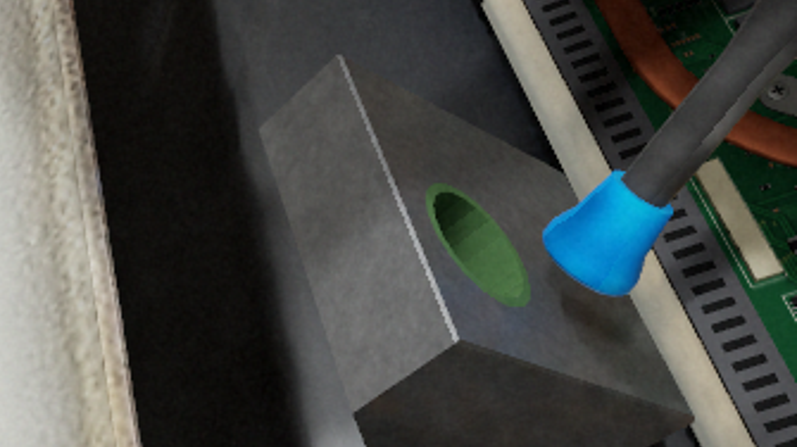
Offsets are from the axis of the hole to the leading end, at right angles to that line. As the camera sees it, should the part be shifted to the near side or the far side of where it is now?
the near side
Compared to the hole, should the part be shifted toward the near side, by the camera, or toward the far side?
Toward the near side, 4.4 mm.
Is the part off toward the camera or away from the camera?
away from the camera
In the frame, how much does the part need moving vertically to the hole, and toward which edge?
10.9 mm, toward the top edge
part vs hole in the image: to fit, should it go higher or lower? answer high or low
high
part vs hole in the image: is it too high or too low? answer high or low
low
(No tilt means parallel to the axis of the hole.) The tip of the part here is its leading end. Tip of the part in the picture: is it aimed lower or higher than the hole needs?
lower
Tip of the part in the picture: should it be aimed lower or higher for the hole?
higher
